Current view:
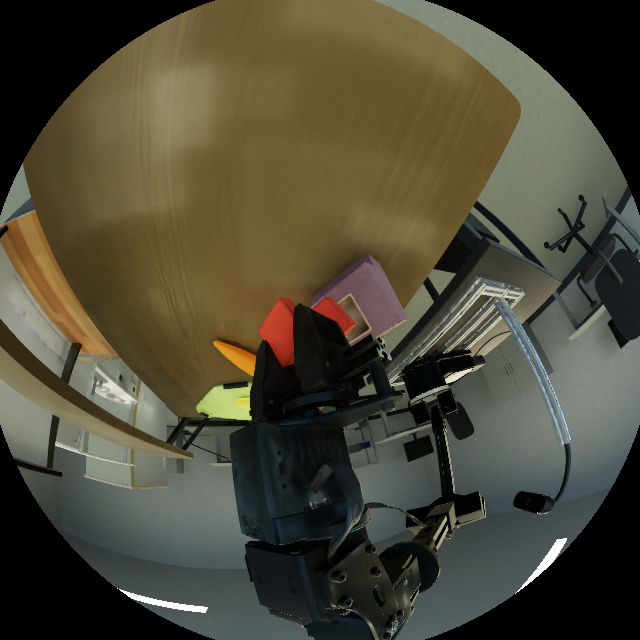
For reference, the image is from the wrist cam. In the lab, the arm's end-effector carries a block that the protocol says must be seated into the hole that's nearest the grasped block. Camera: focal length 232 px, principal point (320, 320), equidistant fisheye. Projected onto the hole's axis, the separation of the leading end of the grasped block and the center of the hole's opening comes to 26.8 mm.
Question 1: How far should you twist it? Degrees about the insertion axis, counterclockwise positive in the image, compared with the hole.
-11.7
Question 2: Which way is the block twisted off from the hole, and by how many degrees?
Counterclockwise, 11.7°
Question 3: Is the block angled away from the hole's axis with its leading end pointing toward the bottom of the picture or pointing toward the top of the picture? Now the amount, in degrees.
up, 3.2 deg
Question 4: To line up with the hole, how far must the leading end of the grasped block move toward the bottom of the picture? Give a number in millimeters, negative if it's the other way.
+0.4
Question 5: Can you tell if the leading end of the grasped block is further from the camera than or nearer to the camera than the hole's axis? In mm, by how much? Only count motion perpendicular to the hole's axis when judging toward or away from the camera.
nearer, 3.7 mm
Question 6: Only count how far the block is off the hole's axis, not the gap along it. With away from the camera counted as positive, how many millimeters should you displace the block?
3.7 mm
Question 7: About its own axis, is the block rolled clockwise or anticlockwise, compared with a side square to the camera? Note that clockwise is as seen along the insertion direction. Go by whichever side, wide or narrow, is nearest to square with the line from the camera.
anticlockwise
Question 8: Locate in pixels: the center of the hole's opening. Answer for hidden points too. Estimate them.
(345, 322)
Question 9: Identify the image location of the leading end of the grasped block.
(332, 322)
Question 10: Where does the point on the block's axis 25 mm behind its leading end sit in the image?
(313, 327)
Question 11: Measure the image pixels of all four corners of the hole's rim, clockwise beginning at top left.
(322, 316), (350, 295), (369, 328), (340, 348)
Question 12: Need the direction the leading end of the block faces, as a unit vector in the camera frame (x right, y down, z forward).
[0.57, -0.10, 0.81]
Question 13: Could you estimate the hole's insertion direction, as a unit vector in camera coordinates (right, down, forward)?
[0.57, -0.04, 0.82]
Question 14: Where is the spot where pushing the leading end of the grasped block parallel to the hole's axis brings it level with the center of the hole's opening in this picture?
(348, 321)
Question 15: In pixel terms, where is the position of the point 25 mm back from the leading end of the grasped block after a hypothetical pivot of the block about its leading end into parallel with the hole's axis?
(313, 324)
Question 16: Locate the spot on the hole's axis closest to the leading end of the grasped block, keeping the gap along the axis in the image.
(328, 323)
